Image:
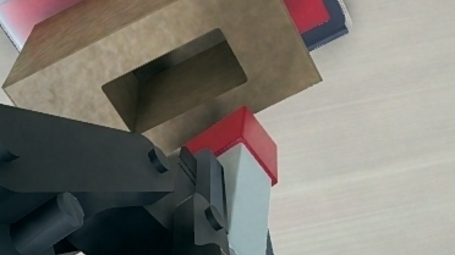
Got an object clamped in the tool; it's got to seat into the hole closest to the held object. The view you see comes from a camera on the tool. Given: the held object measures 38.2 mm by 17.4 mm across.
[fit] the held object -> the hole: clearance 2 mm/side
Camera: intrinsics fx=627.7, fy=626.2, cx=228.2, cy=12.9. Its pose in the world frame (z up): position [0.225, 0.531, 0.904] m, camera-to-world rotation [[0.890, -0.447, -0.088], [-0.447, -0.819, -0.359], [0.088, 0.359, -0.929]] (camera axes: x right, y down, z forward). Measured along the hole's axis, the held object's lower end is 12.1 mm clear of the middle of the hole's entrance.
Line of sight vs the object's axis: 28°

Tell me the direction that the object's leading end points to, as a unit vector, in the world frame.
[0.09, -0.17, -0.98]

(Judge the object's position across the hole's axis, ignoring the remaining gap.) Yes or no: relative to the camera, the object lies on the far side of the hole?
Yes
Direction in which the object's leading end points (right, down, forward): [0.07, -0.25, 0.97]
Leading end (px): [212, 157]

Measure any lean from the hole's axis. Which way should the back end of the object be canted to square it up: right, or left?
It should be canted right.

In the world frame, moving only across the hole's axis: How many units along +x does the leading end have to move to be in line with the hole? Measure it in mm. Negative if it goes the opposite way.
-1
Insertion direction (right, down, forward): [-0.09, -0.36, 0.93]

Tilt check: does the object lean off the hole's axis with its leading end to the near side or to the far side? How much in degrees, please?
Far side, 7°

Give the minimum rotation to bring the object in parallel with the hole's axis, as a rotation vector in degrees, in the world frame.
[10, 5, 0]
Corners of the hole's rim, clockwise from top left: [99, 86], [219, 26], [249, 80], [134, 137]
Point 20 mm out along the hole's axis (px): [175, 115]

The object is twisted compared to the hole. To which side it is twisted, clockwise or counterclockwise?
Counterclockwise

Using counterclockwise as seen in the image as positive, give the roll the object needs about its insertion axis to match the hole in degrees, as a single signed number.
-10
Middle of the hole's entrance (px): [175, 83]
